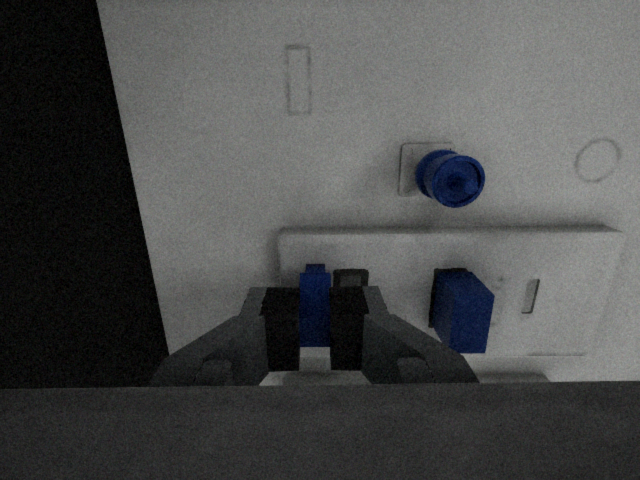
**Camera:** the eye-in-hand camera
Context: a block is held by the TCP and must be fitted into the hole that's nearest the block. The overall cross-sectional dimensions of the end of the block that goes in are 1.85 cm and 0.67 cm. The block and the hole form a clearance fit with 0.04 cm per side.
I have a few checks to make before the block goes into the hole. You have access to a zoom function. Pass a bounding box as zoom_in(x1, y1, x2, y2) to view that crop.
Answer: zoom_in(260, 250, 400, 390)
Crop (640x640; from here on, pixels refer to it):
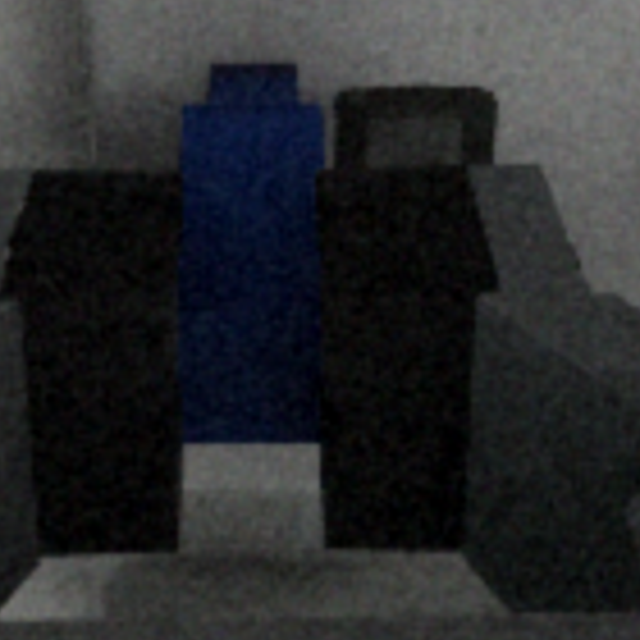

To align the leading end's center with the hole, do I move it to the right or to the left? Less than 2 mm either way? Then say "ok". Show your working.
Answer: Leading end at [253, 170], hole at [412, 227]
Gap along the axis ≈ 0.5 mm
Pushed straight in, it lands at [253, 167]
Its miss has a component of 156.5 px to the left
Scale that way ≈ 12.71 px/mm
Offset = 156.5 / 12.71 = 12.3 mm
=> right

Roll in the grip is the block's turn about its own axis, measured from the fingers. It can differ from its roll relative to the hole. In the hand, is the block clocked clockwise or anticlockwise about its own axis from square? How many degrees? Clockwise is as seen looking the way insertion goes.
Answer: 1° clockwise

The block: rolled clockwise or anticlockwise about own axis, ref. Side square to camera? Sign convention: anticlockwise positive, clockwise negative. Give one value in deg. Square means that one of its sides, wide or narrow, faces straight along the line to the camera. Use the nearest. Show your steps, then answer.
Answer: Across its leading end, its midline runs from [210, 170] to [295, 170]
Square to the camera, that would run from [210, 170] to [295, 171]
So it's rolled about 1° anticlockwise
=> 1

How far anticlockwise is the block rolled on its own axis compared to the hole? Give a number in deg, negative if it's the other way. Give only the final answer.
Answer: -1

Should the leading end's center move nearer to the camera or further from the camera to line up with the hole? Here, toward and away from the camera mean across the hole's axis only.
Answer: further

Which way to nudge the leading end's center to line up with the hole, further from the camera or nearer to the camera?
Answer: further
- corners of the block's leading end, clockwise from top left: [209, 62], [297, 62], [294, 273], [211, 272]
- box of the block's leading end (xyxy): [209, 62, 297, 273]
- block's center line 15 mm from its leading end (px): [251, 277]
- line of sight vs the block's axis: 29°
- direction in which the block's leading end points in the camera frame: [-0.01, -0.35, 0.94]
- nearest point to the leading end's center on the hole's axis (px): [413, 231]
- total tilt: 2°
